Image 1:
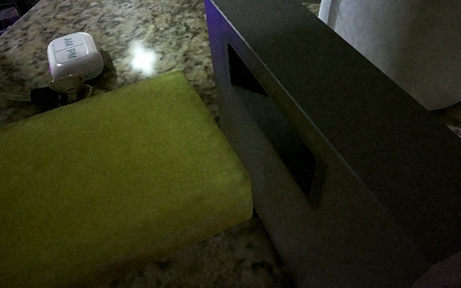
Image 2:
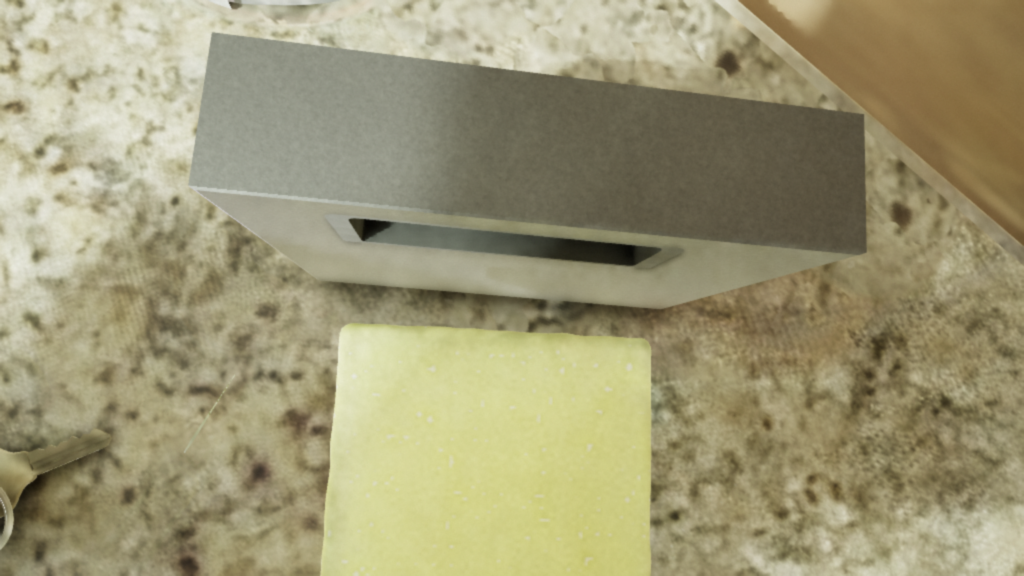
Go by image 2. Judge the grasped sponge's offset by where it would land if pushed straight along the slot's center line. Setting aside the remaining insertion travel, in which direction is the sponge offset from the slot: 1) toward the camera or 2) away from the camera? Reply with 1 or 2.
2
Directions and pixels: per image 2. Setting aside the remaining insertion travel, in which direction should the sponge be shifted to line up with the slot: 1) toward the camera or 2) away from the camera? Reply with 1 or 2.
1
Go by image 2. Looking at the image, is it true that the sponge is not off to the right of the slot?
Yes
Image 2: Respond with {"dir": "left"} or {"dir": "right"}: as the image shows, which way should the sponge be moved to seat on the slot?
{"dir": "right"}
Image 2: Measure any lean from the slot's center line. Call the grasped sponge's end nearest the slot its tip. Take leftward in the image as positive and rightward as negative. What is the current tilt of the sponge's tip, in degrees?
2°
